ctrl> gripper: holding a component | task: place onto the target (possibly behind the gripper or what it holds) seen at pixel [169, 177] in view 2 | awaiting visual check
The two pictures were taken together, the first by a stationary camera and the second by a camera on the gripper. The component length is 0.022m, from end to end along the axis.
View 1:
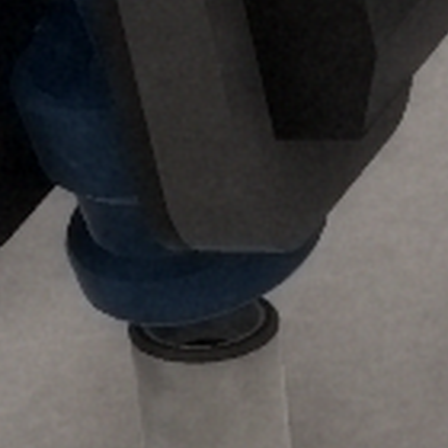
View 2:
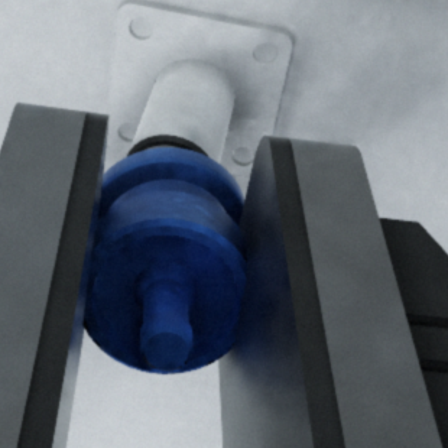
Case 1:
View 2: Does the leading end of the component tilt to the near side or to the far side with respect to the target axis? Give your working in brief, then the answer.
If it were straight, the component would be seen about 38° from end-on
It's seen about 24° from end-on
Its rear end leans 38 - 24 = 14° to the near side, so its leading end points to the far side
=> Far side
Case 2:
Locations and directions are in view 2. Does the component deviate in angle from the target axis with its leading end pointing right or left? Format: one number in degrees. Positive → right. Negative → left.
-7
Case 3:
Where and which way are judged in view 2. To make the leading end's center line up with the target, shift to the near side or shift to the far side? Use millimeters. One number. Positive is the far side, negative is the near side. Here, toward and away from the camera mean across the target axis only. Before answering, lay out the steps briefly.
View 2: leading end at (165, 219), target at (169, 177)
View 1: leading end at (206, 248), target at (202, 318)
Let g be the gap along the axis, d the offset away from view 2's camera, and s the offset to the right in view 2
s ≈ 0.8 mm
In view 2 it looks 3.7 mm out along the axis: 0.58 g + 0.82 d - 0.01 s = 3.7
In view 1 it looks 3.9 mm out along the axis: 0.88 g + 0.4 d + 0.25 s = 3.9
Solving: g = 3.2 mm, d = 2.3 mm
=> -2.3
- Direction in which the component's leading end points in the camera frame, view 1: [0.32, 0.75, 0.58]
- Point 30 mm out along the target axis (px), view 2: (92, 428)
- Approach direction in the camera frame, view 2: [0.18, -0.60, 0.78]
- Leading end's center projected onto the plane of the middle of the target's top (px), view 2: (171, 199)
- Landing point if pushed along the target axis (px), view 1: (210, 297)
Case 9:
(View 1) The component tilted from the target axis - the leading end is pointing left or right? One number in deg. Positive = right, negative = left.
13
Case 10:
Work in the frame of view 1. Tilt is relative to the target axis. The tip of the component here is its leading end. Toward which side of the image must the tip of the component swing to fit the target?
Left
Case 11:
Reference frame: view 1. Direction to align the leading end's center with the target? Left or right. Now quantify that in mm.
Left, 0.6 mm
